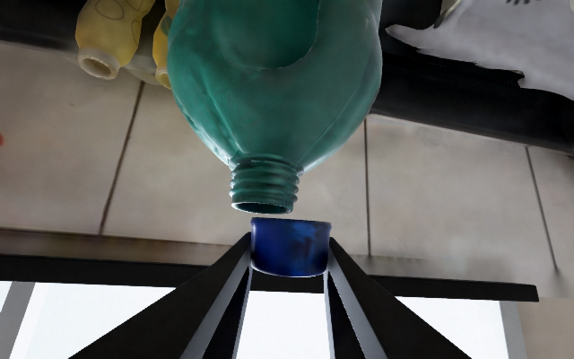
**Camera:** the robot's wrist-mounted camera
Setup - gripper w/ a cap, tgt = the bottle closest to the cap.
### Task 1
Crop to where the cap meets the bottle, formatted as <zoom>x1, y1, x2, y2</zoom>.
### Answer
<zoom>160, 129, 390, 359</zoom>
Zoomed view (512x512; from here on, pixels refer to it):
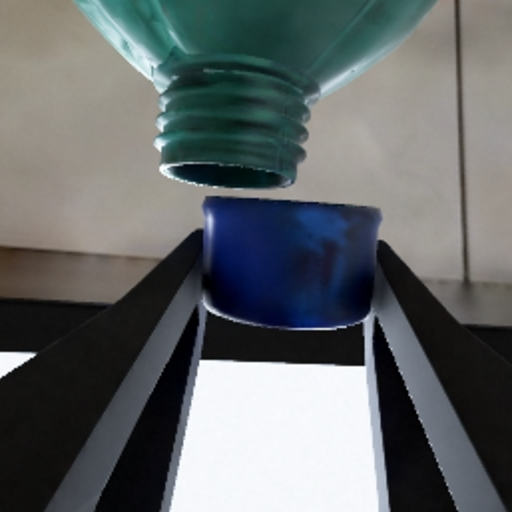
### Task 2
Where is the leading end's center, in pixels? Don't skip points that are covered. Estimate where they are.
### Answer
(292, 201)
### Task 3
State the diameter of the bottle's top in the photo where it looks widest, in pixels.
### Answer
138 px
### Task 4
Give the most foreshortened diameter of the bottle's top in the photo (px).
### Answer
25 px
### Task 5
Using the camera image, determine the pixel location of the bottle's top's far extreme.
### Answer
(230, 189)
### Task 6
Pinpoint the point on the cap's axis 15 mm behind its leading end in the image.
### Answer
(287, 281)
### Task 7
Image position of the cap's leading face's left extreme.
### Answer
(203, 195)
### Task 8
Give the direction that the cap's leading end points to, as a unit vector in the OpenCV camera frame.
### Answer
[0.07, -0.99, 0.14]
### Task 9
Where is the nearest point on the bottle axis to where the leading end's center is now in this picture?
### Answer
(226, 197)
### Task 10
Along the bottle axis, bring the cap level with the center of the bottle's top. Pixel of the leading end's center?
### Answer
(293, 181)
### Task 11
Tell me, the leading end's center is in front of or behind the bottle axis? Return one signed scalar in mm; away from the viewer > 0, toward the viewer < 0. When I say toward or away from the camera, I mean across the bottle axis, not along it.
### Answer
-1.4
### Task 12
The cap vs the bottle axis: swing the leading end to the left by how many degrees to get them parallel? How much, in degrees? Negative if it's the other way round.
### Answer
-0.7
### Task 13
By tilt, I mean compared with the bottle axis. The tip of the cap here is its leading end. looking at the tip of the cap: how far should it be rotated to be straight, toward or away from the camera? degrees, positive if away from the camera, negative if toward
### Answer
+9.3°
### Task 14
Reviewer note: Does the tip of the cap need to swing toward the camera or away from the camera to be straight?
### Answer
The tip needs to swing 9.3° away from the camera.
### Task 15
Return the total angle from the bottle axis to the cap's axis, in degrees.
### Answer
9.3°
